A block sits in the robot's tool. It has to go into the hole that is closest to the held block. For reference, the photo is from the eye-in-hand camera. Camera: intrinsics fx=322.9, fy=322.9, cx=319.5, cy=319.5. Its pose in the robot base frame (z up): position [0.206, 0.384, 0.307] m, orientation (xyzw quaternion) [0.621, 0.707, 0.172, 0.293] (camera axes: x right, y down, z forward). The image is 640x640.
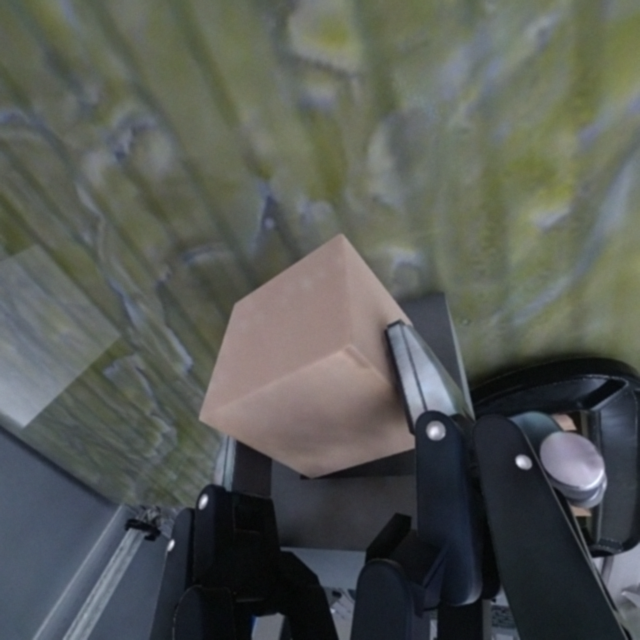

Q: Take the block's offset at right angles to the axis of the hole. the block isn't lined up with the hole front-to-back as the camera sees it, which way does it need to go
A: back, away from the camera
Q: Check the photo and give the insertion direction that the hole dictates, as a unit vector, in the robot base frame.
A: [0.88, 0.48, 0.00]
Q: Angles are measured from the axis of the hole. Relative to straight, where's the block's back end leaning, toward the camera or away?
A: It's leaning toward the camera.
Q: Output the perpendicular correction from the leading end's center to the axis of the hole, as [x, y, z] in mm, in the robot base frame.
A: [1.5, -2.8, -1.0]
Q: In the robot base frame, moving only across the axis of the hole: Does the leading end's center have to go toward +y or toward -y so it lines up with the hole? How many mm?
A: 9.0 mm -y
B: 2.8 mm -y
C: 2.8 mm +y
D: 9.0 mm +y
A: B
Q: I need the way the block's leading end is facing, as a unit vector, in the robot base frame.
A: [0.76, 0.63, -0.18]
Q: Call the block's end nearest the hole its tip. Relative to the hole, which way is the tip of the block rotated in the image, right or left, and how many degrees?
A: Right, 14 degrees
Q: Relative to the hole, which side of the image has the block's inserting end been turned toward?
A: Right
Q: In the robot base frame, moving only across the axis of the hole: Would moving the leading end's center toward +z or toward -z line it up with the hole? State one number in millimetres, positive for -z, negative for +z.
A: 1.0
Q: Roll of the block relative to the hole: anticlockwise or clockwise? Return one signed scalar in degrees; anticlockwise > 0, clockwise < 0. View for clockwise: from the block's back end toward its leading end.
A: 6
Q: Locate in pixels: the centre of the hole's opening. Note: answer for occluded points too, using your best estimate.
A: (369, 415)
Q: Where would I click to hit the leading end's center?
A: (364, 396)
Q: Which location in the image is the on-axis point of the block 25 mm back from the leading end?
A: (333, 369)
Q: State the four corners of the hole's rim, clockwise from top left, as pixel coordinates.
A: (323, 378), (430, 359), (442, 474), (299, 479)
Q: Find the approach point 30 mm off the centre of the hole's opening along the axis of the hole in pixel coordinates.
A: (346, 373)
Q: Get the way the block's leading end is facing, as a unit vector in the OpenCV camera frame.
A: [0.60, 0.59, 0.54]
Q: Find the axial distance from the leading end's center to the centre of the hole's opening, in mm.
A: 14.9 mm
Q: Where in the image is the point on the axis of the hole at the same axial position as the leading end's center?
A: (358, 395)
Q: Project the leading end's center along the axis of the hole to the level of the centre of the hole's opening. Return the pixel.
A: (375, 416)
